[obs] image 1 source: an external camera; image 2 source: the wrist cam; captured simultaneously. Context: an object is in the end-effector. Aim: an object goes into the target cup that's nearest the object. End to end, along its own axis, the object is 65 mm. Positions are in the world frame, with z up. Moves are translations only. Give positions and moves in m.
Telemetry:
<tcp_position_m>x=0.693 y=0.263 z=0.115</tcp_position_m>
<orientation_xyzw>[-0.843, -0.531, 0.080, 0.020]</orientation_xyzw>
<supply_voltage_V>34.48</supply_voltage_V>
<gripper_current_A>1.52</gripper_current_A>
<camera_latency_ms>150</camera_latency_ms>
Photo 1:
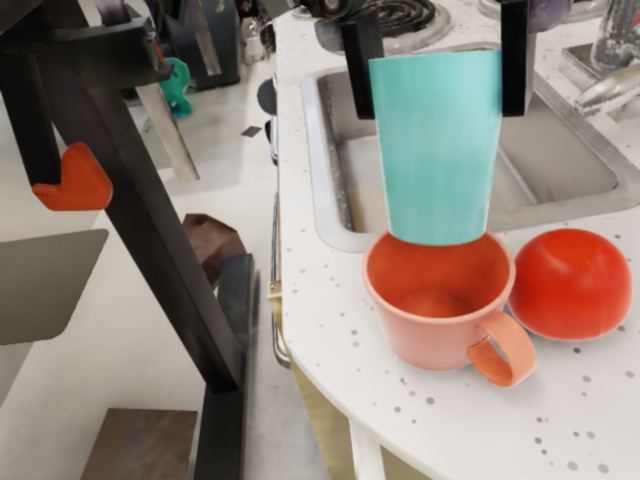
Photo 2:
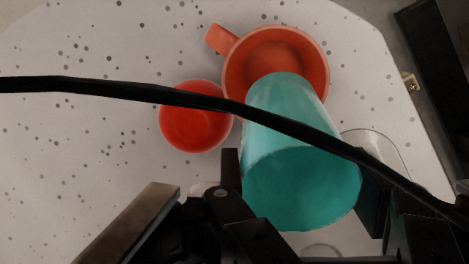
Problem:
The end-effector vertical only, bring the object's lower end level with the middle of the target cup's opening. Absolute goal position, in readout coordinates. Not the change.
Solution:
x=0.693 y=0.263 z=0.108

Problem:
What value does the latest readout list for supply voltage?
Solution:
34.48 V
